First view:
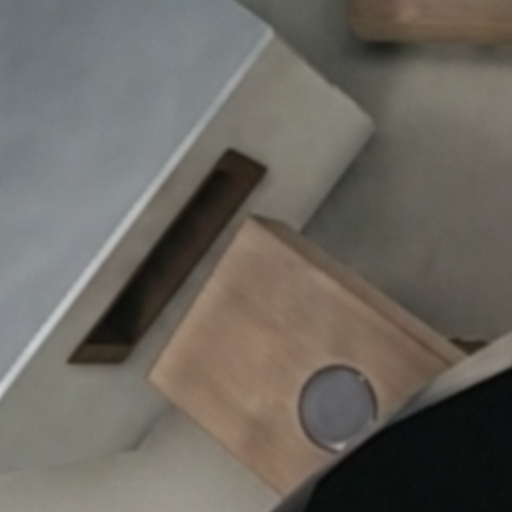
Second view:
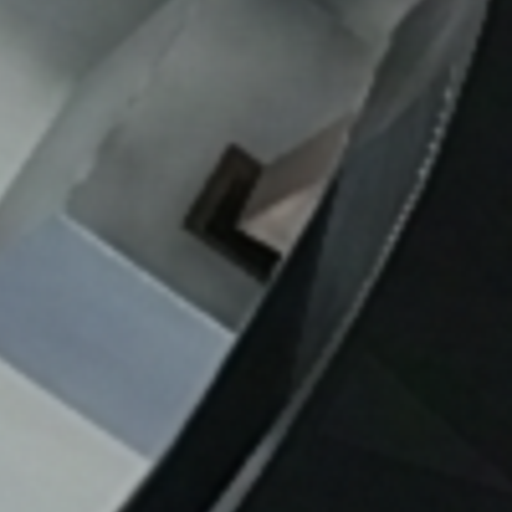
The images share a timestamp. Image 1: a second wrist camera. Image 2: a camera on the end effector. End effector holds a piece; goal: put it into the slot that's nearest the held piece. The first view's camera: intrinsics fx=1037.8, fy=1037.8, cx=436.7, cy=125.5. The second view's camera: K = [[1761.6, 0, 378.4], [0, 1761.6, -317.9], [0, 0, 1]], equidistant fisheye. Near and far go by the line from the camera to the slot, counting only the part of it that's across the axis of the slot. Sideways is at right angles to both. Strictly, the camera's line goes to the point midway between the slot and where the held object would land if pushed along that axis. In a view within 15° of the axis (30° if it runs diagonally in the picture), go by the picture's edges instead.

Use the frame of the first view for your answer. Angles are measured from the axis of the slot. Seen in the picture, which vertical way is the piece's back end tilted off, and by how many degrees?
Up, 1.7°

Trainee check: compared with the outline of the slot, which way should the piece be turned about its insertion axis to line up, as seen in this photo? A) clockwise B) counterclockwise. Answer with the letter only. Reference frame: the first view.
A

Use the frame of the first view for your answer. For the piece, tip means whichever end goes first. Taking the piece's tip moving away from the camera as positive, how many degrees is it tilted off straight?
5.0°

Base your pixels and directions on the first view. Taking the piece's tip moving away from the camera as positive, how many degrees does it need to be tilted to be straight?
-5.0°
